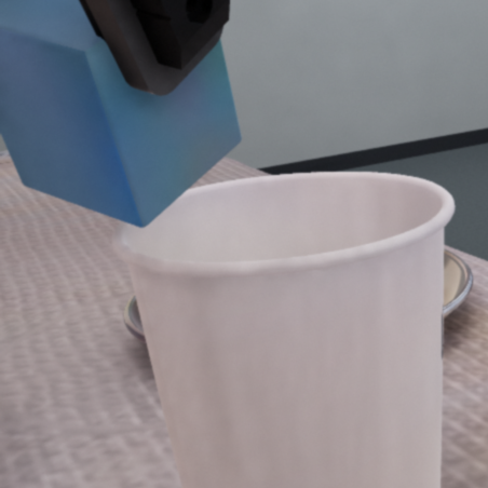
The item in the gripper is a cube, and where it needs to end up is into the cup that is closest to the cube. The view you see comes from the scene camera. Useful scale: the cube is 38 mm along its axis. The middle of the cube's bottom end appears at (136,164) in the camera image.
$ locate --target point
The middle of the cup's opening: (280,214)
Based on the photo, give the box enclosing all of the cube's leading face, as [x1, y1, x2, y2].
[21, 107, 245, 232]
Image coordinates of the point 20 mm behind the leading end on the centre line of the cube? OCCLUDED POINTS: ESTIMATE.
(109,80)
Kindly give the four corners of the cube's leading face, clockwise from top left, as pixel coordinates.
(21,187), (128,107), (245,141), (144,232)
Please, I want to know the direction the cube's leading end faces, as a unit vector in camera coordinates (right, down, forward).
[0.05, 0.75, 0.67]
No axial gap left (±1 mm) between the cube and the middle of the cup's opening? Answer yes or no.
No
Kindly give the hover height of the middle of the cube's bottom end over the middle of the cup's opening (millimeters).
14.1
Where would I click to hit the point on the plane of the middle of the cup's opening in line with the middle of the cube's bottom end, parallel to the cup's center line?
(146,229)
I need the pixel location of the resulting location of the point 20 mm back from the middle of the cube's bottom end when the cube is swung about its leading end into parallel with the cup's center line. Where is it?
(120,66)
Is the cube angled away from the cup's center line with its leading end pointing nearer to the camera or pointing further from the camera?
Further
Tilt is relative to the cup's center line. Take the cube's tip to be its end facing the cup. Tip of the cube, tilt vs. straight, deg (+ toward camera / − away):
-24.6°
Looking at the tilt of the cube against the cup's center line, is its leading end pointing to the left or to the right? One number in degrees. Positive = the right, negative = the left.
+5.2
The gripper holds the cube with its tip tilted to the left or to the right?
The tip is tilted to the right.
